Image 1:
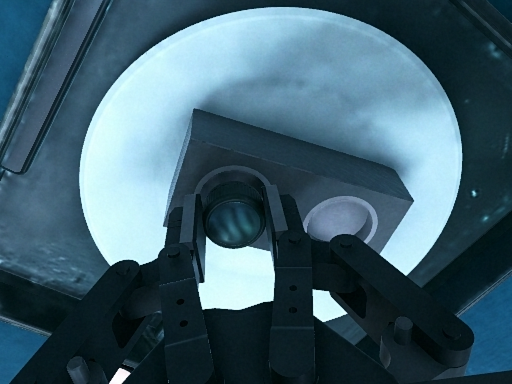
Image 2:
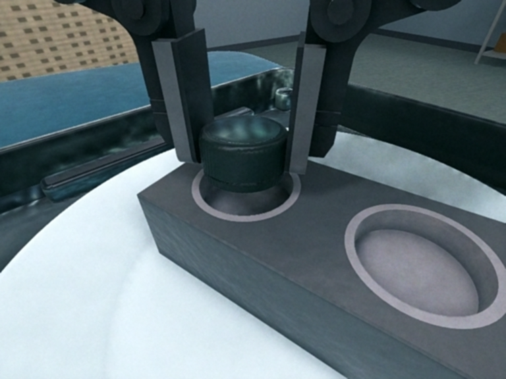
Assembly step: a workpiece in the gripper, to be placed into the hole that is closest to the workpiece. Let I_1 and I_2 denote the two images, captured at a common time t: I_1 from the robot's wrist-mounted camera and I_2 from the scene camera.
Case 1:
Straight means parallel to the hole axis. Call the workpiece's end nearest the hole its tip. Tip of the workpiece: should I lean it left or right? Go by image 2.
Right.
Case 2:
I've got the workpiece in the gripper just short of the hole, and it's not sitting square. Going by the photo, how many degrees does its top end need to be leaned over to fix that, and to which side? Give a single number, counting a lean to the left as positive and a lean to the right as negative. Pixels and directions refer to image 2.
2°
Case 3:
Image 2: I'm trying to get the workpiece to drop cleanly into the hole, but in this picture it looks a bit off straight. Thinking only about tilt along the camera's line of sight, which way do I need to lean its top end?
Toward the camera
